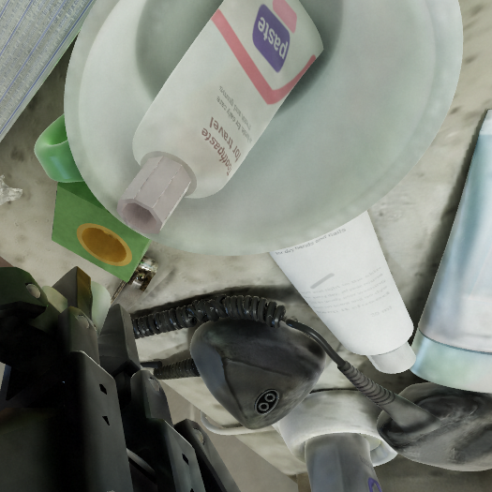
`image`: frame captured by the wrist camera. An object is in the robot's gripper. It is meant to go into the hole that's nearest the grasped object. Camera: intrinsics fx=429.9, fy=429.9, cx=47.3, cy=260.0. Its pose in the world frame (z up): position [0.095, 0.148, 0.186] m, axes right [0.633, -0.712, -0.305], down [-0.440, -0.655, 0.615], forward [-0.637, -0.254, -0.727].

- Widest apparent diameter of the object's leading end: 45 px
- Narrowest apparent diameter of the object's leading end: 34 px
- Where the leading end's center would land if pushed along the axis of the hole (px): [117, 252]

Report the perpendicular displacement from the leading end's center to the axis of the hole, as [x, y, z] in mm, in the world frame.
[-3.0, 5.7, -1.3]

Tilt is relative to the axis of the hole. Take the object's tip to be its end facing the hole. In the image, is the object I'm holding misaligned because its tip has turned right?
No

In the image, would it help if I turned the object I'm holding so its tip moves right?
Yes

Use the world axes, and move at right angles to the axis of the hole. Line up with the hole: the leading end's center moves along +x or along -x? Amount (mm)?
-x, 3.0 mm

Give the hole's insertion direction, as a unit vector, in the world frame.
[0.39, 0.00, -0.92]

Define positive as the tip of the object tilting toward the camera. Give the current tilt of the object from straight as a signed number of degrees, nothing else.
-29

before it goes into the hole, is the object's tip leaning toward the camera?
no

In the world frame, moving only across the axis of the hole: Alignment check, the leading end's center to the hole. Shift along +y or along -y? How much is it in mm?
+y, 5.7 mm
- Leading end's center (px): [89, 297]
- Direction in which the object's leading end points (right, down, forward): [0.25, -0.53, 0.81]
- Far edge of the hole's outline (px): [97, 255]
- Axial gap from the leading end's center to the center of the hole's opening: 24.0 mm

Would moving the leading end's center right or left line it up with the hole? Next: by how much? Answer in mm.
Left, 6.5 mm
